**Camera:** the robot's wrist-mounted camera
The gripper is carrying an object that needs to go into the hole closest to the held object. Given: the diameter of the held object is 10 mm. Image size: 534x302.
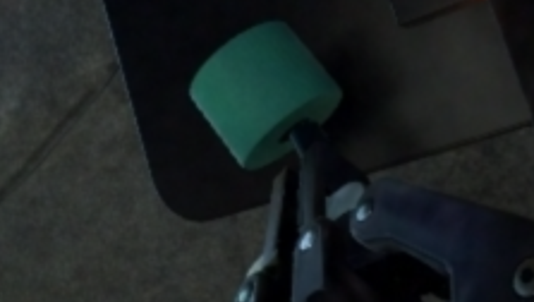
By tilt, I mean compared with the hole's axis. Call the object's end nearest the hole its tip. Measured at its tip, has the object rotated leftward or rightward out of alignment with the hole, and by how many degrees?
Rightward, 8°

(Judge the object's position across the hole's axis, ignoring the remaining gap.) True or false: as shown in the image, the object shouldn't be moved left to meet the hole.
False

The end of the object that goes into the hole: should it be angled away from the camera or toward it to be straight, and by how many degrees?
Toward the camera, 14°

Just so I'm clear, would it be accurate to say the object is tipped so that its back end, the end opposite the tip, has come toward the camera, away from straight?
Yes

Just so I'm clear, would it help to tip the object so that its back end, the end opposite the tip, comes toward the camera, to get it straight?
No
